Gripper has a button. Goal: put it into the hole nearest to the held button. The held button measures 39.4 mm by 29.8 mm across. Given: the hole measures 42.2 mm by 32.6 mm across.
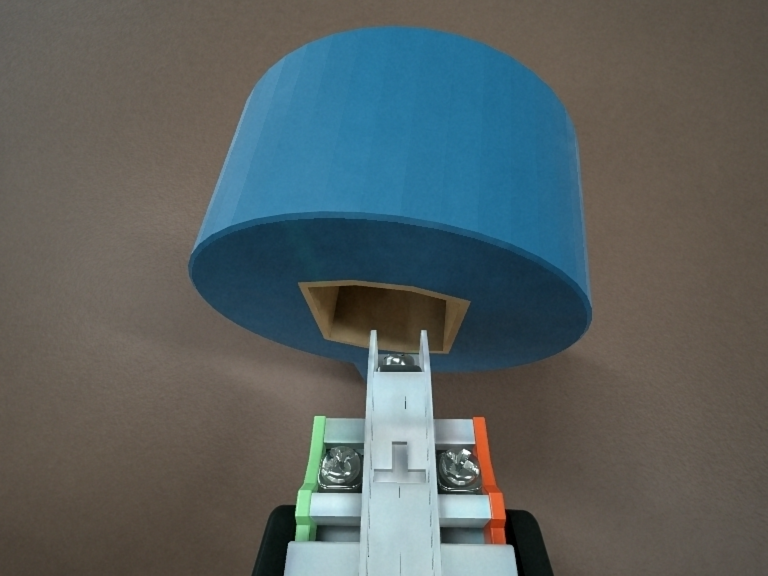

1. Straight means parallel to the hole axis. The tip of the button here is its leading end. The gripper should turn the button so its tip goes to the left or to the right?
So the tip goes to the right.

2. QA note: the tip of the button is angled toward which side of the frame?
Left

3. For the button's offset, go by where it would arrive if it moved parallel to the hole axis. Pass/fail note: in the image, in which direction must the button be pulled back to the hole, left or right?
Left

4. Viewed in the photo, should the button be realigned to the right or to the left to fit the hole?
Left

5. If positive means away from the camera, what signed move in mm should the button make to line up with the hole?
+8.1 mm

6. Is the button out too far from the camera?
No

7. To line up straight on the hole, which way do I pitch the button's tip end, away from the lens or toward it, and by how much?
Toward the lens, 14°
